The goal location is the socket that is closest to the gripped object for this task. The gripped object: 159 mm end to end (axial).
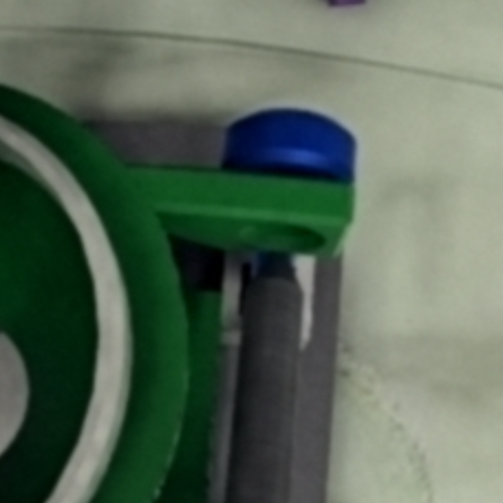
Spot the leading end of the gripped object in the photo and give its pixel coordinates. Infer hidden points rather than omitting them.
(277, 255)
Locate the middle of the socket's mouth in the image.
(282, 237)
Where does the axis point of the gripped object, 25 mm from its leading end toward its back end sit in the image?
(268, 362)
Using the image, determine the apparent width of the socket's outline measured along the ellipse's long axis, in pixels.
79
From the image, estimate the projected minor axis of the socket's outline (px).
24
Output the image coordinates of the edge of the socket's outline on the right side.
(322, 240)
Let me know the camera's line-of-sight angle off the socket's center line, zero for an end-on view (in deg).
72
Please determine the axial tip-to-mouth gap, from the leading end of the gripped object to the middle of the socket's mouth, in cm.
0.3
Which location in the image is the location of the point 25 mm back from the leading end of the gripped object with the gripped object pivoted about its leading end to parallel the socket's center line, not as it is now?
(268, 374)
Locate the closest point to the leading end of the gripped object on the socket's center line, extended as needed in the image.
(281, 253)
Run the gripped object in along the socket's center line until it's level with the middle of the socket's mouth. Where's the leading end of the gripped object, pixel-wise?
(279, 240)
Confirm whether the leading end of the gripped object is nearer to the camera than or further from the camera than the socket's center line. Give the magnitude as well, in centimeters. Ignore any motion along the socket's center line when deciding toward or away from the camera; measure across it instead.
0.2 cm further
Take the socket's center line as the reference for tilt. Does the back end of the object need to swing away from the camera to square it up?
Yes
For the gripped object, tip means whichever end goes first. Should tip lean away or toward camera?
toward
